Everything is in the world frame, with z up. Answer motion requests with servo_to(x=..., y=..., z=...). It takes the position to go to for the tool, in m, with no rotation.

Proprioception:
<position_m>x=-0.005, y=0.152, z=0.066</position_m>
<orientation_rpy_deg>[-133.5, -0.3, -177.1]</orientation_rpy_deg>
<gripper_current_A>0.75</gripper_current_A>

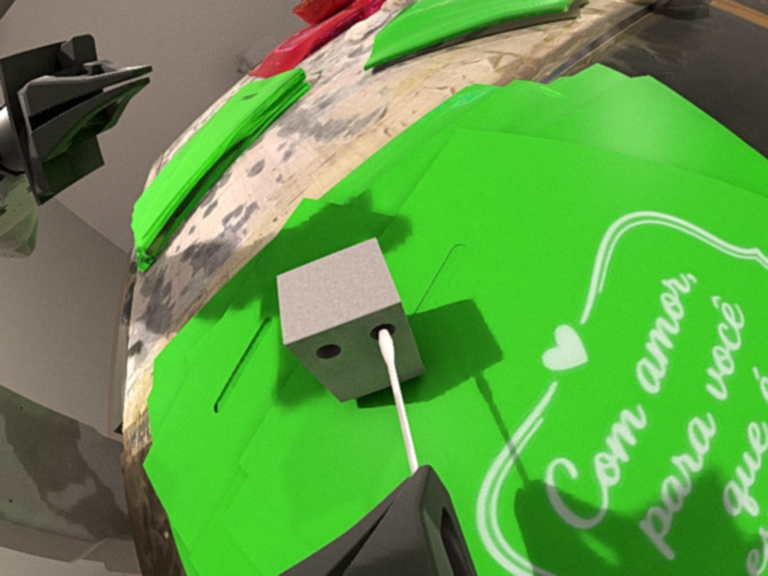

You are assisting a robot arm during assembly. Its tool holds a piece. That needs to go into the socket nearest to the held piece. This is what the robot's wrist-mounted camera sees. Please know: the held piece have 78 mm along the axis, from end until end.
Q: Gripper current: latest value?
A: 0.75 A
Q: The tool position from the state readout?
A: x=-0.005, y=0.152, z=0.066
